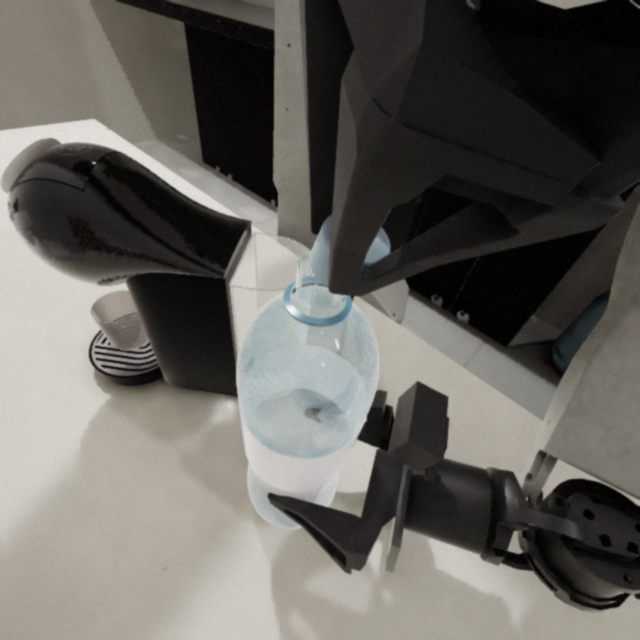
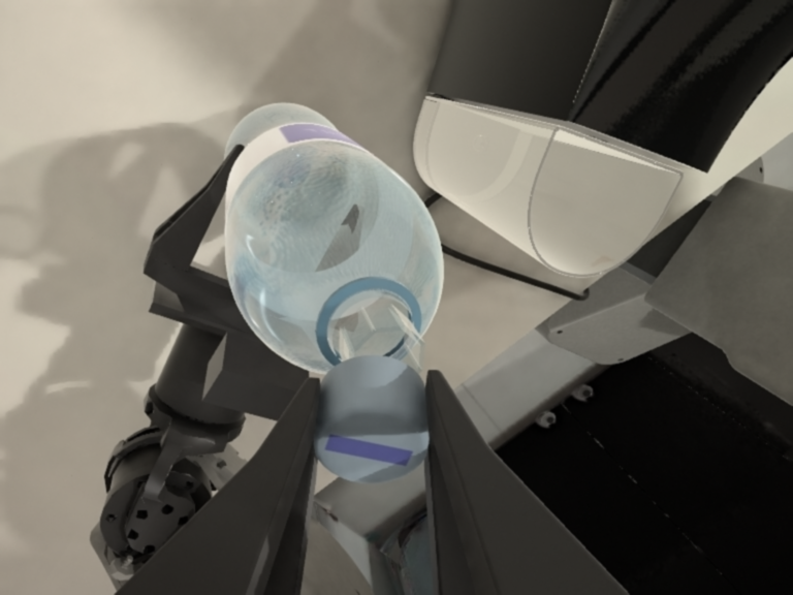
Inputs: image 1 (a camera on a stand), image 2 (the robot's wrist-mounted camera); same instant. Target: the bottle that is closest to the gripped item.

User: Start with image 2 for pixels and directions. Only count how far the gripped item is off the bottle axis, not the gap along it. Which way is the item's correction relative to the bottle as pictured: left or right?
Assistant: Right
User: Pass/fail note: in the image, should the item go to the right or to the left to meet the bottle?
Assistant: To the right
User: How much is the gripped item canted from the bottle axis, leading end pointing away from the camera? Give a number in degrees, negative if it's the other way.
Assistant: -1
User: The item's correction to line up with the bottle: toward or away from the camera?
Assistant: Toward
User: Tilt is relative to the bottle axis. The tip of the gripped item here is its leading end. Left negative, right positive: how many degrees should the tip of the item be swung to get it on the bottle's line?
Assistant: -17°
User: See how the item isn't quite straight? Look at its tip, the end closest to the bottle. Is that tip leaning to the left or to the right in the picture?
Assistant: Right
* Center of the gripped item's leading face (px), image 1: (342, 264)
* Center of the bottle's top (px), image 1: (322, 267)
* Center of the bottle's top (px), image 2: (387, 361)
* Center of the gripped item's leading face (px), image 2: (372, 396)
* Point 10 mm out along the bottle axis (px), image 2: (398, 382)
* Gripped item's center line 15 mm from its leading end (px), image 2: (371, 441)
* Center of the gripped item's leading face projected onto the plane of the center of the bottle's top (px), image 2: (367, 385)
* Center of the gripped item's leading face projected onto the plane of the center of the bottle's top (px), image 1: (340, 274)
